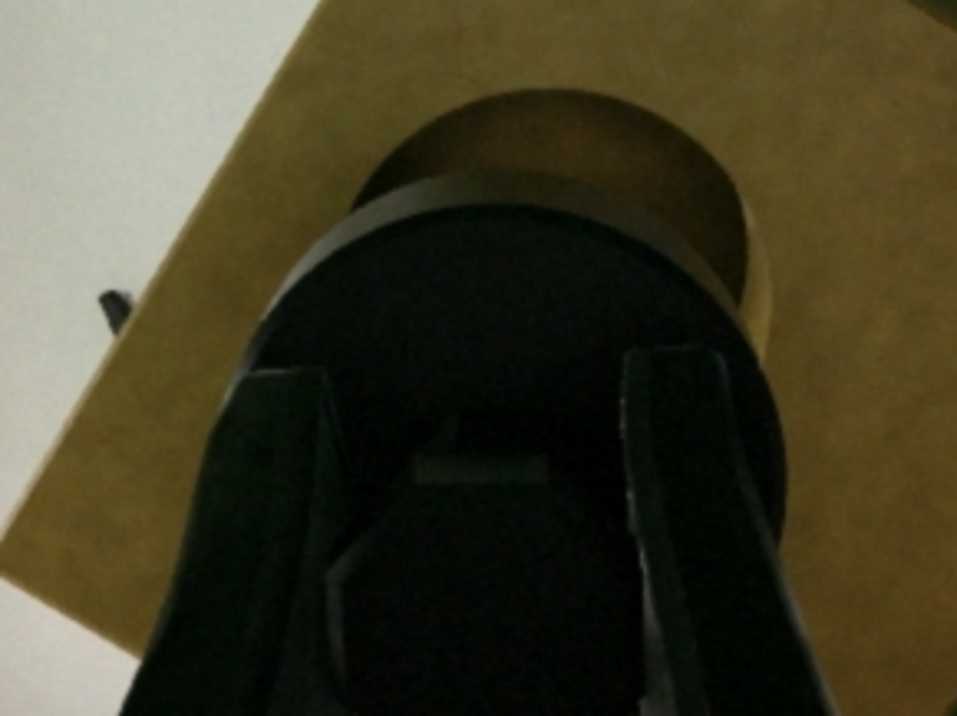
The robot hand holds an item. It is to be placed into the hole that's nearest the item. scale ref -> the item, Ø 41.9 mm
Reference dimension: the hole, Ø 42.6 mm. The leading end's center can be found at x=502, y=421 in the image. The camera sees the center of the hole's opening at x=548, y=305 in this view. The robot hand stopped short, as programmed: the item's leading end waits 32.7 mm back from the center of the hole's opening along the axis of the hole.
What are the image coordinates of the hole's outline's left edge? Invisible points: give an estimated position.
x=329, y=309

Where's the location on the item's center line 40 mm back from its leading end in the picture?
x=486, y=620

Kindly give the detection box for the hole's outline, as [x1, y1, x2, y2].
[329, 88, 771, 512]

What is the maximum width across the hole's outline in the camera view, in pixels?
442 px

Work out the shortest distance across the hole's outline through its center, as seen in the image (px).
421 px

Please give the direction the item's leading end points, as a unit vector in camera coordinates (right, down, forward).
[0.09, -0.17, 0.98]

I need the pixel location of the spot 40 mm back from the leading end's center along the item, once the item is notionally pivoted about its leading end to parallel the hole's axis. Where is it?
x=499, y=637

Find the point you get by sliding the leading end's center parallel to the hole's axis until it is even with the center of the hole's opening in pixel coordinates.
x=503, y=309

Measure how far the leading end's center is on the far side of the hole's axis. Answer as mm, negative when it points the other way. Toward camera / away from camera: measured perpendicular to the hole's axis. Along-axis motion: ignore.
+0.4

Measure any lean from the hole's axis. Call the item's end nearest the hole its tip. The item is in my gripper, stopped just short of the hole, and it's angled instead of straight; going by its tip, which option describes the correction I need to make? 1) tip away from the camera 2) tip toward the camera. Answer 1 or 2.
2

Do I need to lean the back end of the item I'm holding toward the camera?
No.

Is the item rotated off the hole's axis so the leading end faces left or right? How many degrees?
right, 1°
